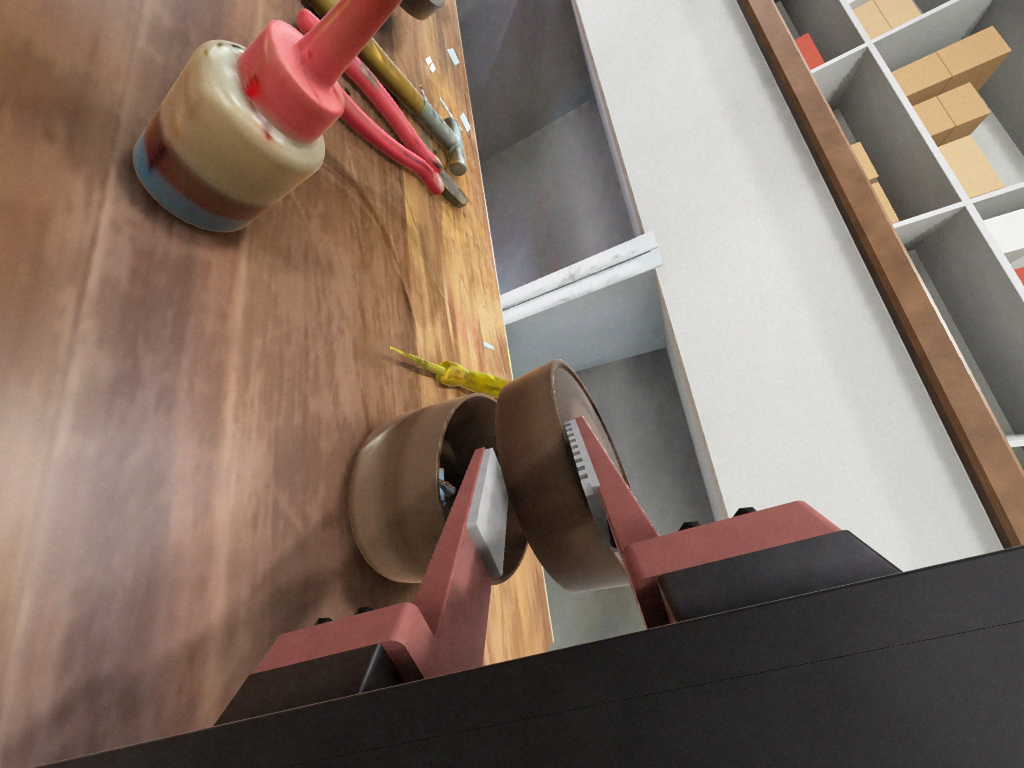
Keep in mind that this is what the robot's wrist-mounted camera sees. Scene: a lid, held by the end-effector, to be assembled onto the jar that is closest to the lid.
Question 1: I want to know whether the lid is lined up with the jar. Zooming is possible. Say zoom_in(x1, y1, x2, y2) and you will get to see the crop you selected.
zoom_in(320, 320, 760, 760)
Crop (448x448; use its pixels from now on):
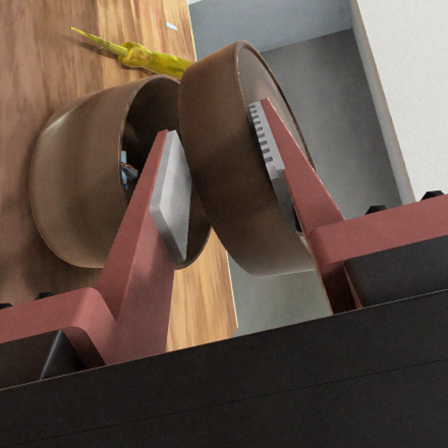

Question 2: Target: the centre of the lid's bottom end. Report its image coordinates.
(235, 156)

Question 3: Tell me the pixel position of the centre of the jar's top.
(178, 163)

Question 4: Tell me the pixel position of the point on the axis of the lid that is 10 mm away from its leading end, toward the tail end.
(254, 150)

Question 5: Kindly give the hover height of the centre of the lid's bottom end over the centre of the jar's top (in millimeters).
34.3 mm

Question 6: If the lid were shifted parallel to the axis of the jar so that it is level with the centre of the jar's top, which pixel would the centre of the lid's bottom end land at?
(173, 165)

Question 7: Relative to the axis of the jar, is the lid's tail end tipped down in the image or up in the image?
Up

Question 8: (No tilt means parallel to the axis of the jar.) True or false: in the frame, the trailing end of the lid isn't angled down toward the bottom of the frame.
True

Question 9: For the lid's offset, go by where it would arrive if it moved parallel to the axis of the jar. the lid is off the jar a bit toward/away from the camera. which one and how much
toward, 6.1 mm

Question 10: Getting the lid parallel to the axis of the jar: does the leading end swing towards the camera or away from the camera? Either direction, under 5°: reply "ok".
ok

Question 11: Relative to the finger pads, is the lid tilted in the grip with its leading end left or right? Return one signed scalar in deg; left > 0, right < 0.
76

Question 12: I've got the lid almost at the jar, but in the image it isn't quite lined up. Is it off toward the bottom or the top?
bottom

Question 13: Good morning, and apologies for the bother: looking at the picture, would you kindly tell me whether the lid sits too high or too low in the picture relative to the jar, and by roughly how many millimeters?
Too low, by 0.9 mm

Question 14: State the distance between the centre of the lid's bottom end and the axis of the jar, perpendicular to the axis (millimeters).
6.1 mm
